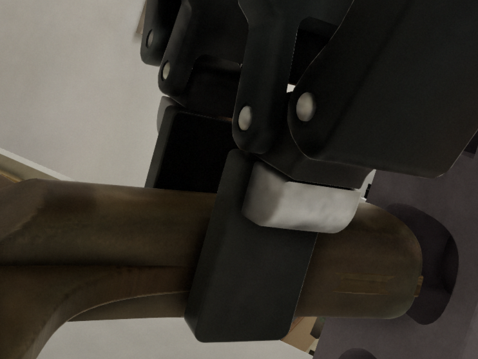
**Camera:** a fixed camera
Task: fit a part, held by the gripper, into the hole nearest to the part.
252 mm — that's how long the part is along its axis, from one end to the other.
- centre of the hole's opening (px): (407, 260)
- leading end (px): (380, 257)
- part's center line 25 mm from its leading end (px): (305, 255)
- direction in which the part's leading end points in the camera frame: [0.86, 0.16, 0.49]
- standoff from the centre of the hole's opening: 8 mm
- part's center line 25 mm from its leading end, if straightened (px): (306, 246)
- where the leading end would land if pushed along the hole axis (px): (402, 260)
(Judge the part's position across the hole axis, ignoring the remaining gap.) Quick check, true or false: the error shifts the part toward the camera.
False
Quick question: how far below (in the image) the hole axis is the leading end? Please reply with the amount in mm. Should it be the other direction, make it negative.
0
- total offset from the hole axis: 2 mm
